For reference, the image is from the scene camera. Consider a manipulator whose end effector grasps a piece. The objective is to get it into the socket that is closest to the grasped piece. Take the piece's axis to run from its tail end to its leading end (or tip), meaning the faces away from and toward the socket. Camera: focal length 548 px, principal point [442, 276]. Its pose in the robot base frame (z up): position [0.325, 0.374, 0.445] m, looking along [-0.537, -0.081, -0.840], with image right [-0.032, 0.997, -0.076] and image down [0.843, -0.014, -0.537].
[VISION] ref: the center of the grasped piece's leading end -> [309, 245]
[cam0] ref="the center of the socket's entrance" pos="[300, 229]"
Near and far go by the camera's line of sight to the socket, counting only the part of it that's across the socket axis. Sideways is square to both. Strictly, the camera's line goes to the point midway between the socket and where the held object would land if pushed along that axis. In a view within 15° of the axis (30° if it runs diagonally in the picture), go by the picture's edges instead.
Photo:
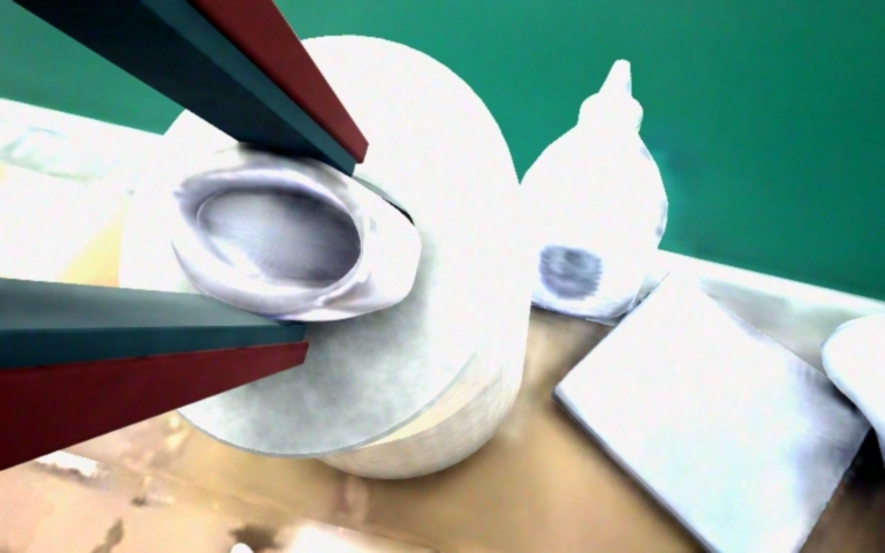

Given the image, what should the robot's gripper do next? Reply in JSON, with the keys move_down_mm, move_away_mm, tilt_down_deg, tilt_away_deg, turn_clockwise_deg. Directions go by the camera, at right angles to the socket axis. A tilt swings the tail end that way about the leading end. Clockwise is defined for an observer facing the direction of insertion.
{"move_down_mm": -1.8, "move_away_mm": 6.4, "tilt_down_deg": -7, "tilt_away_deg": -5, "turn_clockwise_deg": 0}

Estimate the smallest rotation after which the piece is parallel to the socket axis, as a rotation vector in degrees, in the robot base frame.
[-7, -4, 2]

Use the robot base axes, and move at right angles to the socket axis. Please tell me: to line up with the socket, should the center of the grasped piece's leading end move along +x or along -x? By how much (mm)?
-x, 4.8 mm

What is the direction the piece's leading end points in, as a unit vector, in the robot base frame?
[-0.39, 0.29, -0.87]

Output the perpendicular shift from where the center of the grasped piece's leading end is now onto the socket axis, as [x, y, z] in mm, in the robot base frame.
[-4.8, -4.5, 1.0]

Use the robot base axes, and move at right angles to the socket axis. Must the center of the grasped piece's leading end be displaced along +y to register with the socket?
No
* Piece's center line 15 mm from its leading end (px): [256, 228]
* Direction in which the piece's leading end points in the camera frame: [0.37, 0.14, 0.92]
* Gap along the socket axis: 4.6 mm
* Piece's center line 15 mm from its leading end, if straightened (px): [266, 221]
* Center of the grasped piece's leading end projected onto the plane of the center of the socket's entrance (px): [320, 251]
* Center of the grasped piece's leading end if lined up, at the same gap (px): [289, 223]
